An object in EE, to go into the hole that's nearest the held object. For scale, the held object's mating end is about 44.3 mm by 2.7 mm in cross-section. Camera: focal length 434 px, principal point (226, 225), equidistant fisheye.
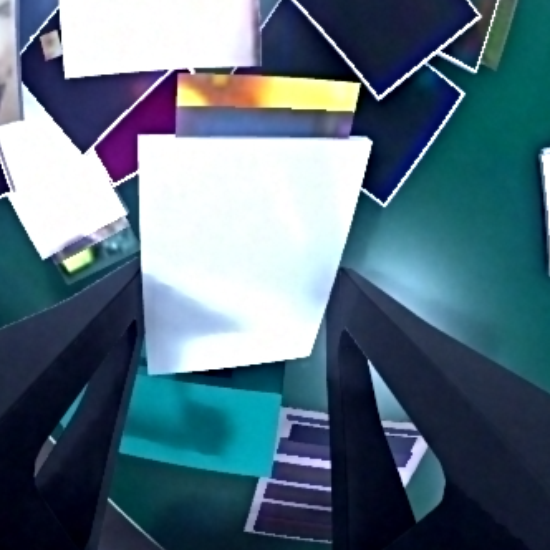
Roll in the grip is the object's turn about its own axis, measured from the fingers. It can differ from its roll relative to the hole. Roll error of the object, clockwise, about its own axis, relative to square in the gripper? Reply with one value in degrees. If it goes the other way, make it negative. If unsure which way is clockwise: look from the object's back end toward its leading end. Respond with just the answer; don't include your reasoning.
-15.7

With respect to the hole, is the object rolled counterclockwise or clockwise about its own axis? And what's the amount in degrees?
counterclockwise, 22.2 degrees

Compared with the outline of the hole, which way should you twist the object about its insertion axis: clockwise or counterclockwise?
Twist it clockwise.

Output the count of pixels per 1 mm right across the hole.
3.3

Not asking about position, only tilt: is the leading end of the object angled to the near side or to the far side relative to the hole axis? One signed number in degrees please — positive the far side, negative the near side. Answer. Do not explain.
1.4

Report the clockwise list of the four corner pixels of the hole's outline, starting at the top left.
(92, 348), (233, 369), (231, 378), (88, 355)

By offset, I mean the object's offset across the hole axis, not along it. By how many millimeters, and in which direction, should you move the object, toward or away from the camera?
11.6 mm away from the camera

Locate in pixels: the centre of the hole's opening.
(157, 363)

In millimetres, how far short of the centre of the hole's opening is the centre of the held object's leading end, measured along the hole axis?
10.6 mm

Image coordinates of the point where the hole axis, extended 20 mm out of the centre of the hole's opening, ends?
(147, 317)

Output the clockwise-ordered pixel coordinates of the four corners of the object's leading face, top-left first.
(149, 367), (304, 350), (307, 357), (150, 375)

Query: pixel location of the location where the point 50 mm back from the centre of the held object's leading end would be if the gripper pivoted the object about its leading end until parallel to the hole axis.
(225, 198)

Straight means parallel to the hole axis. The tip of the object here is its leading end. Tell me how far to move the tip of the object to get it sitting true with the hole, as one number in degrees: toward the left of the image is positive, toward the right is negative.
-6.7°

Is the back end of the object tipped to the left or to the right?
right

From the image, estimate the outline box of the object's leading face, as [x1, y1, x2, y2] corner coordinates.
[149, 350, 307, 375]

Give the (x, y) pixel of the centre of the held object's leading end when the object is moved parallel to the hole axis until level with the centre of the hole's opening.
(231, 386)

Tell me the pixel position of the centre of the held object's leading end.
(231, 363)
